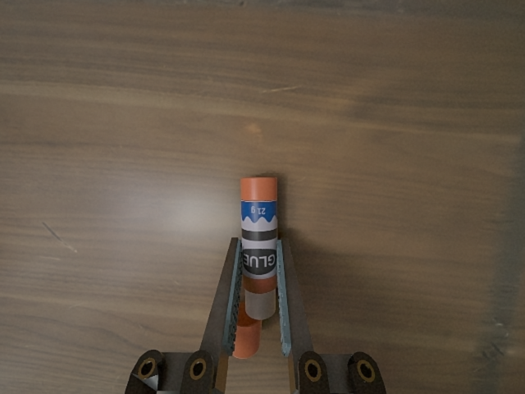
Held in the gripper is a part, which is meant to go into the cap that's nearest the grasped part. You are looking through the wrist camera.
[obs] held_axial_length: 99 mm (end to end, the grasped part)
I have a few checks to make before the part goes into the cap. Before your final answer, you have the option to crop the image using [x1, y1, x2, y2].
[180, 200, 330, 350]
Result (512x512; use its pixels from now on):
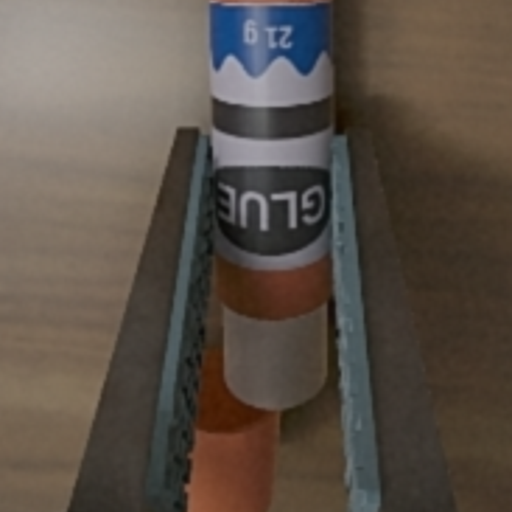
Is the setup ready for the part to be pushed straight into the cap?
No. Swing the part's tail end 5° to the right, pivoting on its leading end. Move the part 11.1 mm to the left and 1.5 mm away from the viewer. Then slide it straight in.
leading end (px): (275, 369)
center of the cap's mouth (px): (225, 386)
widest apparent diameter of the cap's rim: 104 px
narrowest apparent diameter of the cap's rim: 77 px
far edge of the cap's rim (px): (229, 351)
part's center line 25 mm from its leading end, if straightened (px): (283, 261)
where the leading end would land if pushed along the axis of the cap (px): (273, 395)
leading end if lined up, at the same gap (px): (226, 361)
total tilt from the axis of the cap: 5°
